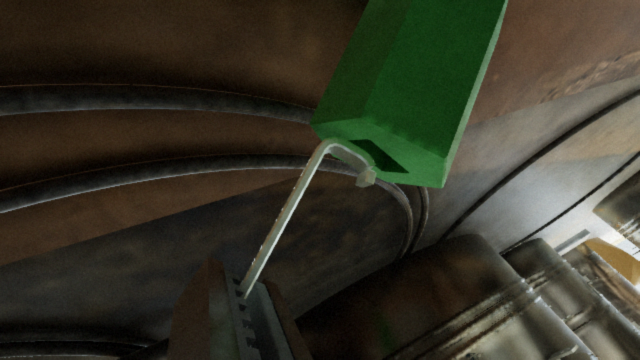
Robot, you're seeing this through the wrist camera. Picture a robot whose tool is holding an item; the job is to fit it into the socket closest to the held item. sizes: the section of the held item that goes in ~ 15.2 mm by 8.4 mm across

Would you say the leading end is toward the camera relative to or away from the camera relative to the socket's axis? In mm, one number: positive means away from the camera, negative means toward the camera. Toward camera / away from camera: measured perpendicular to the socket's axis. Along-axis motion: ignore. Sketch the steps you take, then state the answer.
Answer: Leading end at (351, 149), socket at (376, 157)
Gap along the axis ≈ 0.9 mm
Pushed straight in, it lands at (353, 145)
Its miss has a component of 1.4 px toward the camera
Scale that way ≈ 1.42 px/mm
Offset = 1.4 / 1.42 = 1.0 mm
Answer: -1.0
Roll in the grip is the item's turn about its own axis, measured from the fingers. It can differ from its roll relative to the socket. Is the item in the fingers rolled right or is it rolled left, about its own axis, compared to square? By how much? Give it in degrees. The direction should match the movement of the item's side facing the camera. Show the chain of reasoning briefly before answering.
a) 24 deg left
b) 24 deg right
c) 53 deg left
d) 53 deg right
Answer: Across its leading end, its midline runs from (329, 136) to (373, 161)
Square in the fingers, that would run from (333, 134) to (367, 162)
So it's rolled about 24° left
Answer: a
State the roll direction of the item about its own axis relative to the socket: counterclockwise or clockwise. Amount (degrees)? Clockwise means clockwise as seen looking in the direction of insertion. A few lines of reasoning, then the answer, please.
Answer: Across its leading end, its midline runs from (329, 136) to (373, 161)
Matched to the socket, that would run from (334, 134) to (367, 162)
So it's rolled about 27° counterclockwise
Answer: counterclockwise, 27 deg
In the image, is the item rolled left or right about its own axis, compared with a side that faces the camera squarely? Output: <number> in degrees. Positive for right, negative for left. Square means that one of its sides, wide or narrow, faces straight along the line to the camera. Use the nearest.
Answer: 8
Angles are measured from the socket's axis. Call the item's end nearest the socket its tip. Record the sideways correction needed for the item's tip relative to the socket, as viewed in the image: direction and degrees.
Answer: Left, 3°
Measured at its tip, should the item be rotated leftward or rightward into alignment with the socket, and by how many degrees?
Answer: Leftward, 3°
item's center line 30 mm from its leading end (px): (290, 264)
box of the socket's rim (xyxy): [342, 139, 410, 173]
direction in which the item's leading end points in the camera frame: [0.46, -0.87, 0.19]
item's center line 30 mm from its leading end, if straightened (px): (298, 268)
